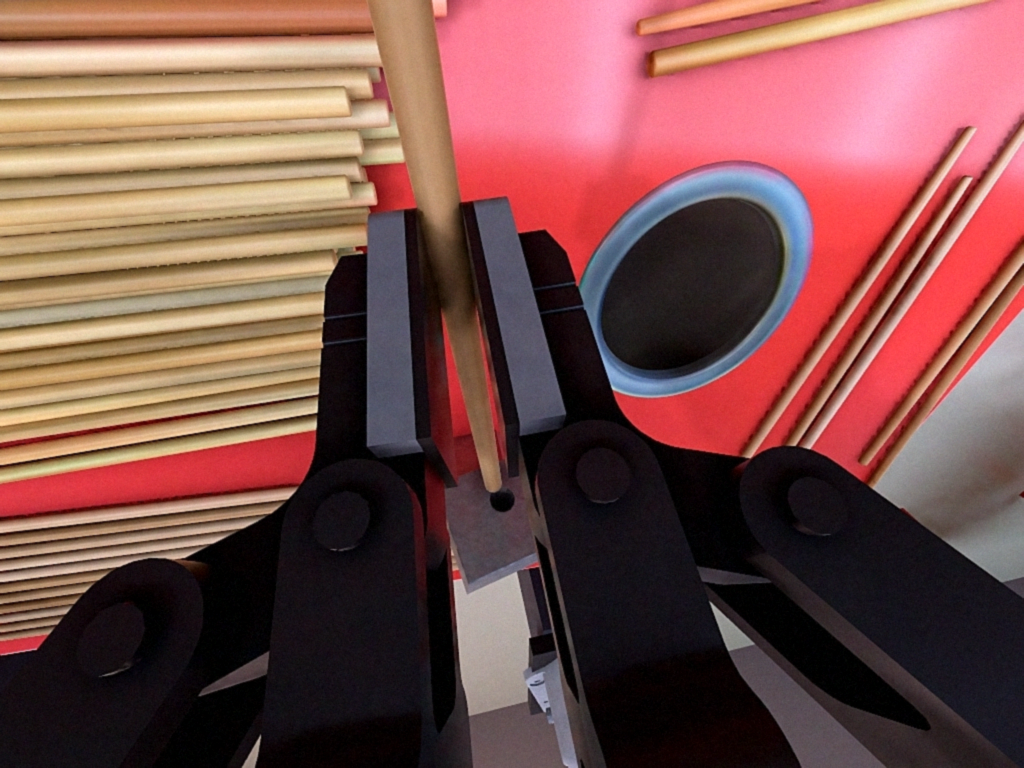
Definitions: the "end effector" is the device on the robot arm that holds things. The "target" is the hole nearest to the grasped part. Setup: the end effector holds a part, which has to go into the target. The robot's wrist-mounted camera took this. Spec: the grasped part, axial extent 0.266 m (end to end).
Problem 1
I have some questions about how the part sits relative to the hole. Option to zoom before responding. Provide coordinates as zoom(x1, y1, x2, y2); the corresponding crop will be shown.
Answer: zoom(440, 430, 540, 530)
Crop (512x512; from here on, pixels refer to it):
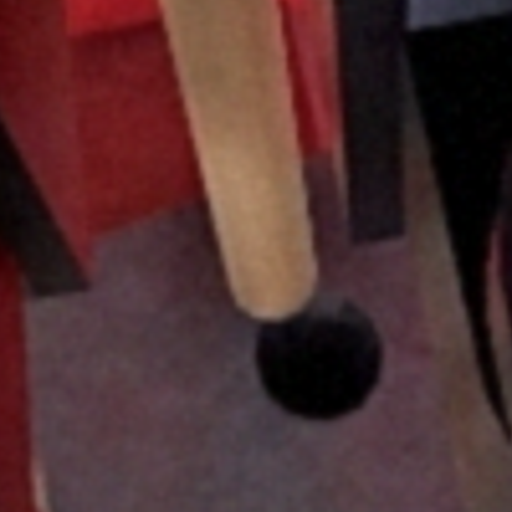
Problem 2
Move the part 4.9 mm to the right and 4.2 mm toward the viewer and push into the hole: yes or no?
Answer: No. Tilt the part's rear end 8 deg to the right, pivoting on its leading end. Then make that move, and slide it straight in.
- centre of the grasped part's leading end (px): [273, 279]
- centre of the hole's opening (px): [319, 354]
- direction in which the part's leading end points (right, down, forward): [0.03, 0.53, 0.85]
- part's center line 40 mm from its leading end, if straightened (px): [317, 73]
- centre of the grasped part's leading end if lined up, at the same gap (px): [321, 347]
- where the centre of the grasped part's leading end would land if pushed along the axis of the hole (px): [271, 287]
